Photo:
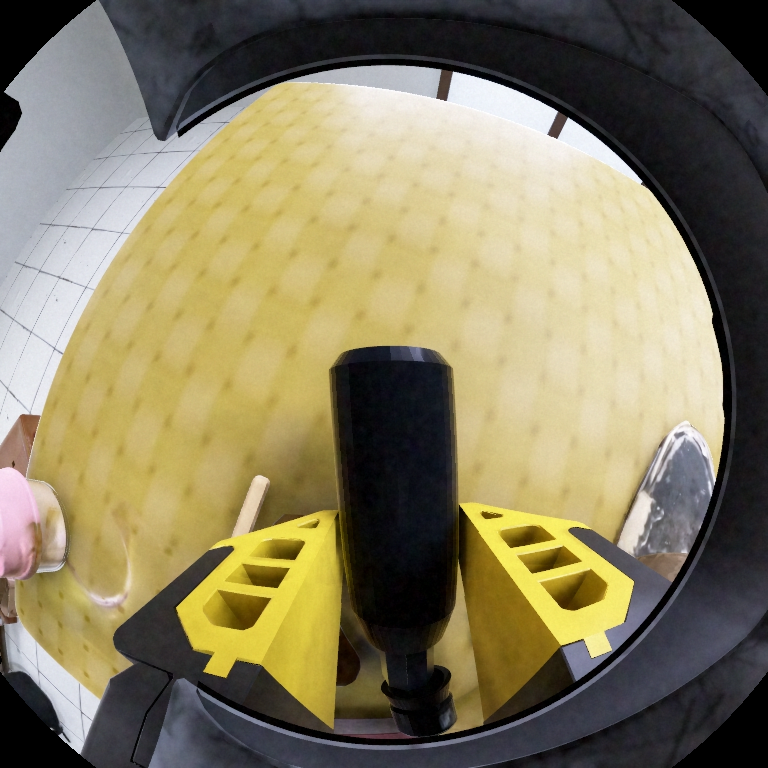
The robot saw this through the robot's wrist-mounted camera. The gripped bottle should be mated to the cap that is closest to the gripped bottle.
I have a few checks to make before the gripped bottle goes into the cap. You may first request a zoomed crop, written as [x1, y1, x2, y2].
[290, 520, 510, 740]
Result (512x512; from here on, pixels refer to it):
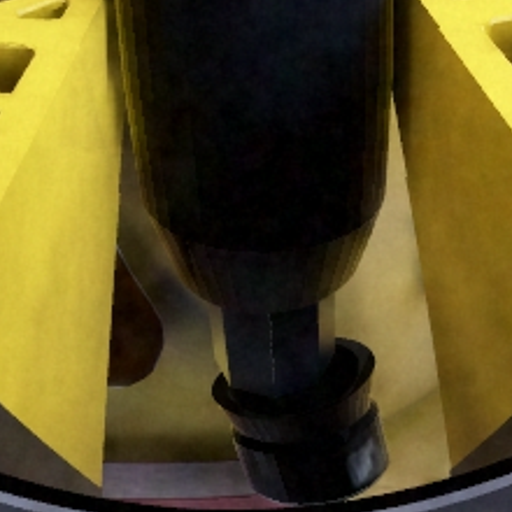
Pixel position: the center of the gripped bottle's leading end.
(274, 357)
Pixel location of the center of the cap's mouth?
(293, 376)
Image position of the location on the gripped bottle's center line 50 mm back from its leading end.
(263, 114)
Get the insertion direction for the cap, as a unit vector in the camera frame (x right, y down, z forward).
[0.20, 0.94, -0.26]
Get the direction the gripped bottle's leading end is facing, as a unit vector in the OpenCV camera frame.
[0.06, 1.00, -0.03]
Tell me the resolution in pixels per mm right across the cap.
6.3
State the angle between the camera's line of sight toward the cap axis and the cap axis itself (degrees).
53.7 degrees
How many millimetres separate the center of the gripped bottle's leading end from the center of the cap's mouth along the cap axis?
4 mm
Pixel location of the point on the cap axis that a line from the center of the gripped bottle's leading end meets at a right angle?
(289, 360)
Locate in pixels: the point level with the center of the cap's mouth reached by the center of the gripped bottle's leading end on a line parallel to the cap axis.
(278, 373)
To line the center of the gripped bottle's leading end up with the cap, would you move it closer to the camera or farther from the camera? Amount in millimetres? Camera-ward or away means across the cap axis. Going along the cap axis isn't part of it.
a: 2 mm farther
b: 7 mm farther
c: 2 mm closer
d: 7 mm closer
c
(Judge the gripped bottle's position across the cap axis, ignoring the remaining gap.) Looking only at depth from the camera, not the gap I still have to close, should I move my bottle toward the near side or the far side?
Toward the near side.
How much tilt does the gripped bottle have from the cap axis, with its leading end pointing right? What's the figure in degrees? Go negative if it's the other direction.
-7.4
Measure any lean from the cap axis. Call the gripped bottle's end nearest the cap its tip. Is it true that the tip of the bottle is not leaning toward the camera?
Yes
